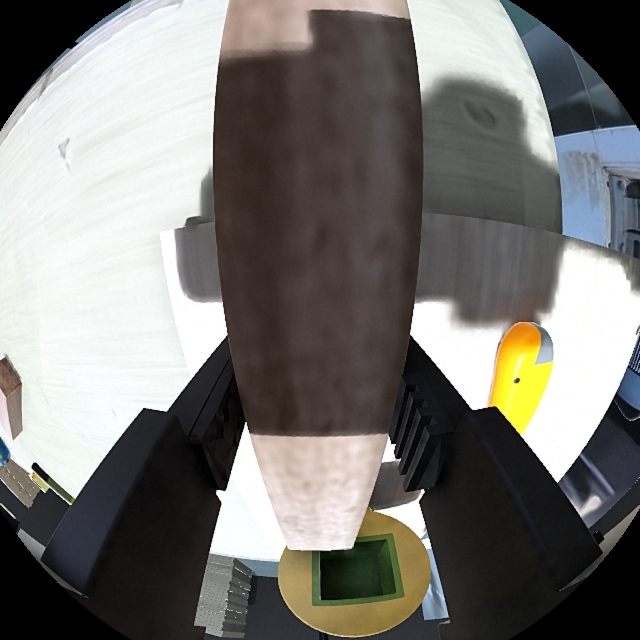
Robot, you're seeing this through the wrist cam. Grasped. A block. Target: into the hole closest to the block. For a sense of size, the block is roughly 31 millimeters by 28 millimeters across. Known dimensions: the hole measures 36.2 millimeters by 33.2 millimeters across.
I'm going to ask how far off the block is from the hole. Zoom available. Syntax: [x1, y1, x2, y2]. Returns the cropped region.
[170, 310, 490, 630]
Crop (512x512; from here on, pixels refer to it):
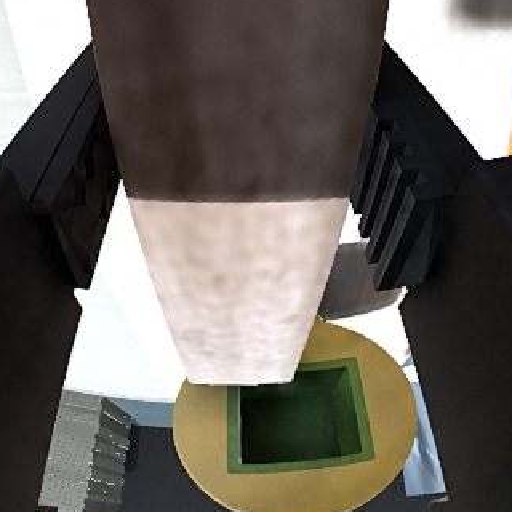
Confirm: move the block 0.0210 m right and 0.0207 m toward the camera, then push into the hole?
Yes. It's already straight, so go ahead.
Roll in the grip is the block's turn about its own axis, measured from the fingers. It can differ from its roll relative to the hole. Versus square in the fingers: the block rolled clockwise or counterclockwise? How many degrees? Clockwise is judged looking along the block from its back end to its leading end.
0°
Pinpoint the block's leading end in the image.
(239, 347)
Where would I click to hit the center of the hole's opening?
(297, 415)
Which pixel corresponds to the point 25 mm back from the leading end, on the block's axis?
(239, 317)
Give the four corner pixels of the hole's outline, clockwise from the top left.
(238, 374), (347, 366), (362, 452), (239, 464)
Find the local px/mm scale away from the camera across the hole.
2.7
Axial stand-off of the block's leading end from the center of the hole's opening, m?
Can't tell exactly from nearly end-on: about 0.0050 to 0.0210 m. A look from the side would help.
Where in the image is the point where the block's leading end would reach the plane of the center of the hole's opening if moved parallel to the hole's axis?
(240, 356)
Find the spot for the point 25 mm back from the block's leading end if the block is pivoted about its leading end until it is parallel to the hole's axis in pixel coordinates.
(238, 315)
